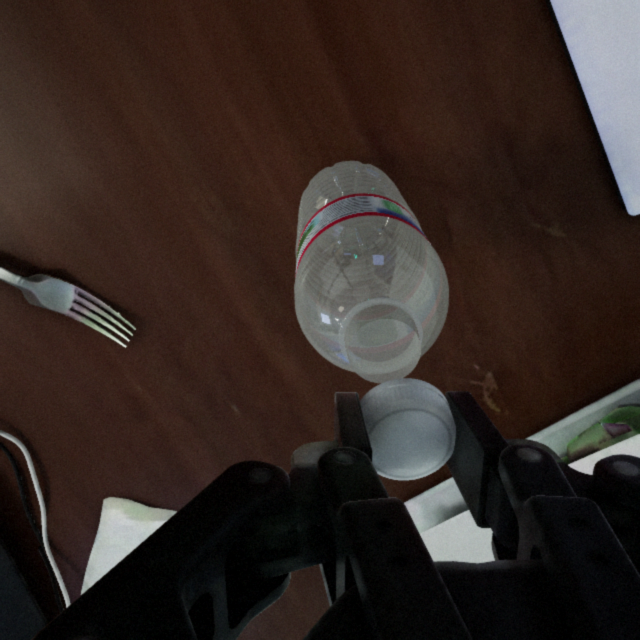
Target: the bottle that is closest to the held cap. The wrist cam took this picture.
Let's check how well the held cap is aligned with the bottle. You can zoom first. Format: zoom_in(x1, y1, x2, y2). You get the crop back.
zoom_in(300, 240, 510, 450)
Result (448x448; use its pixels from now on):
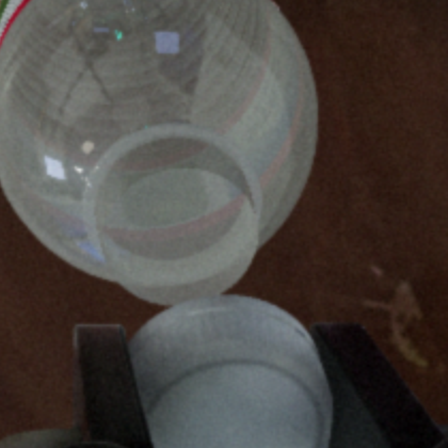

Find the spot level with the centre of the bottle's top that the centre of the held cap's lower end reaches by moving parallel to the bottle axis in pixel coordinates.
x=191, y=281

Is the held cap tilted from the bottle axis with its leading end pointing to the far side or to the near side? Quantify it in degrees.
1.3° to the near side

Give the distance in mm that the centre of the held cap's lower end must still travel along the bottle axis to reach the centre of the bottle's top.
27 mm

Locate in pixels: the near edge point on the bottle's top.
x=163, y=169

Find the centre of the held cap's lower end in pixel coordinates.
x=216, y=381

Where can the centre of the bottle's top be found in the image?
x=180, y=239

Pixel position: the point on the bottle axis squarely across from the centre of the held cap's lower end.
x=203, y=334

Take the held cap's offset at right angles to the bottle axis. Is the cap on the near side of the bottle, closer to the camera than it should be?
No

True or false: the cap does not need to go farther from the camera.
True
